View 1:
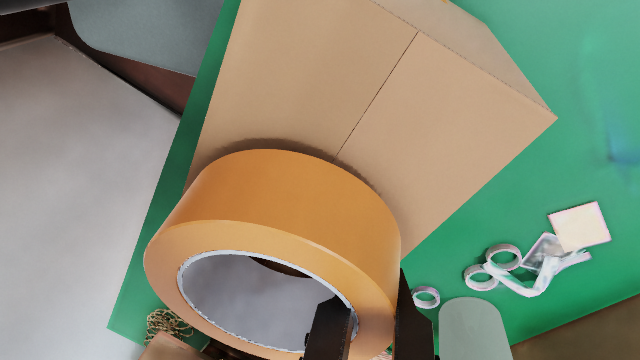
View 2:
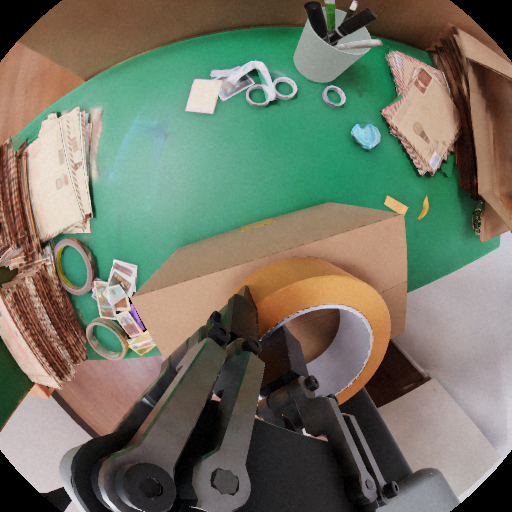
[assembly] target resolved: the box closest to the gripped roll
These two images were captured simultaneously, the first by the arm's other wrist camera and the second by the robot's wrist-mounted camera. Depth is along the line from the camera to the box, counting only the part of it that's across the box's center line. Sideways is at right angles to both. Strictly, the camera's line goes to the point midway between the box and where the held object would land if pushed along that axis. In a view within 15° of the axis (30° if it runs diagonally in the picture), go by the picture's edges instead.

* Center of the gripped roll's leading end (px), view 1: (291, 235)
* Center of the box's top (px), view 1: (292, 222)
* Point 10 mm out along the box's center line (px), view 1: (287, 235)
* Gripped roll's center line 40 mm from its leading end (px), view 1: (267, 305)
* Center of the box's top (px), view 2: (292, 326)
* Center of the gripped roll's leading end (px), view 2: (294, 330)
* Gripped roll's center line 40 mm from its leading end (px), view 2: (313, 363)
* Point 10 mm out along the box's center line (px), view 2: (295, 333)
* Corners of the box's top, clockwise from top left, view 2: (129, 297), (404, 213), (404, 331), (194, 400)
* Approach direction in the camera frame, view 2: [-0.08, -0.28, 0.96]
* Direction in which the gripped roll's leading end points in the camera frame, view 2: [-0.14, -0.21, 0.97]
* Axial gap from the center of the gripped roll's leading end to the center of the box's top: 8.4 mm
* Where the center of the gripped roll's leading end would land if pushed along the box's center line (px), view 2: (291, 324)
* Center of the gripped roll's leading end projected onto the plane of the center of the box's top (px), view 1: (296, 224)
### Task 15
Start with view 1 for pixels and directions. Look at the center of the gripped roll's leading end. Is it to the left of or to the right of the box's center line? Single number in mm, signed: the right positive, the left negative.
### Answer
+2.3
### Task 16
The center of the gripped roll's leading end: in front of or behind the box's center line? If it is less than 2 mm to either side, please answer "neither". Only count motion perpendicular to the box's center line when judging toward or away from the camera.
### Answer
neither
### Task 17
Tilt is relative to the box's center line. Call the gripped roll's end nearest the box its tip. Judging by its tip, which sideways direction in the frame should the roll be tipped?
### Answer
Right
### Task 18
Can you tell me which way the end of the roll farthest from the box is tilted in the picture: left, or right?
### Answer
Right
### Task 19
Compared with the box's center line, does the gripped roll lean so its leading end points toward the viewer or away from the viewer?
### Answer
Toward
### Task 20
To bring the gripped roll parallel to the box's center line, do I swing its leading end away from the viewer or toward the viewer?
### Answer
Away
